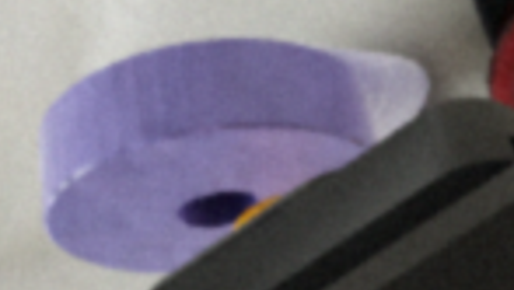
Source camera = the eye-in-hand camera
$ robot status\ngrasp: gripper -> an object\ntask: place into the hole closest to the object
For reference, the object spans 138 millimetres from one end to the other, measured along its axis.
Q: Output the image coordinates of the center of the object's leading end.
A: (263, 211)
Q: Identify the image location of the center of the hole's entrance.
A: (219, 210)
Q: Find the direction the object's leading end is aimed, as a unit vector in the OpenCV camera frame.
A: [-0.44, -0.80, 0.41]
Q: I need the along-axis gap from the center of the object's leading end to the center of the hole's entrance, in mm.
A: 3
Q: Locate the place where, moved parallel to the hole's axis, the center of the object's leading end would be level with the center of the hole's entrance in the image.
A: (260, 194)
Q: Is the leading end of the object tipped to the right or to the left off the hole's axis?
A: Left
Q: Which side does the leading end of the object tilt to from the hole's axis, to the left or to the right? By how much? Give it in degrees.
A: 16° left
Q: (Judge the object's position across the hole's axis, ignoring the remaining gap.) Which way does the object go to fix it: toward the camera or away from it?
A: Away from the camera, 3 mm.
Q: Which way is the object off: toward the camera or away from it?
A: Toward the camera, 3 mm.
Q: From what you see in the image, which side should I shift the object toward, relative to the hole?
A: The left
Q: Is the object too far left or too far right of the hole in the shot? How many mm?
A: Right, 7 mm
